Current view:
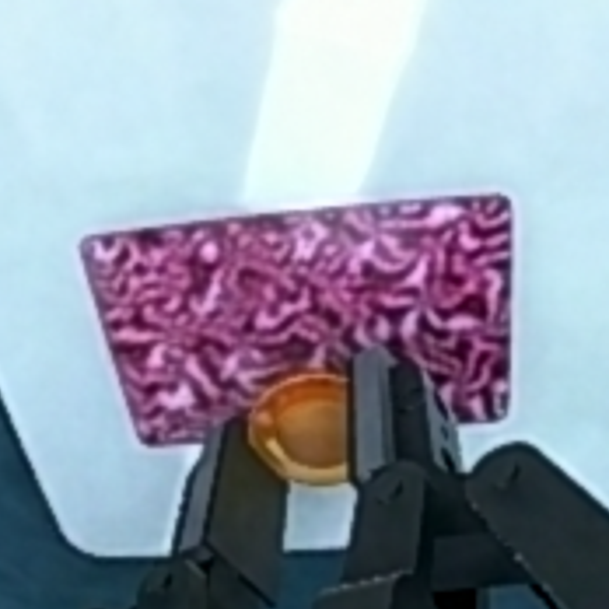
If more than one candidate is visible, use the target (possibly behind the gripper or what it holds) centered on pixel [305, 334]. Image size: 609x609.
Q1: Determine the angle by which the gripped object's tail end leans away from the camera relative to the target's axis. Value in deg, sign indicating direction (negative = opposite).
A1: 1

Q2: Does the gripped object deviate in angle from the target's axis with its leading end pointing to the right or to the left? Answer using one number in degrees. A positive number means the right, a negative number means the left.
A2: 0

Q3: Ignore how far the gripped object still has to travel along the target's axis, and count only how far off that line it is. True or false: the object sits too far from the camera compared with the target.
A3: True

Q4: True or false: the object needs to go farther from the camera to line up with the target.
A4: False

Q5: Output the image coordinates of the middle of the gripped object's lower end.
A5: [321, 421]

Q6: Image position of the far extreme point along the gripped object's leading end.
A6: [317, 471]

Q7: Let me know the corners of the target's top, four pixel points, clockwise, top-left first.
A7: [73, 237], [513, 192], [509, 422], [140, 448]

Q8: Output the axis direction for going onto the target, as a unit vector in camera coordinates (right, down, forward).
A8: [0.04, -0.61, 0.79]

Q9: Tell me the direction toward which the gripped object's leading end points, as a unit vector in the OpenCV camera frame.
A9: [0.05, -0.62, 0.78]

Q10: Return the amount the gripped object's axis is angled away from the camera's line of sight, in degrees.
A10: 40

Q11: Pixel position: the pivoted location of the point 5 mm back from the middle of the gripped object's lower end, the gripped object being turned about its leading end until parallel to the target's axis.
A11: [320, 436]

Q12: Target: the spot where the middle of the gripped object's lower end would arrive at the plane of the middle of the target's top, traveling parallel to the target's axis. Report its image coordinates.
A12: [322, 388]
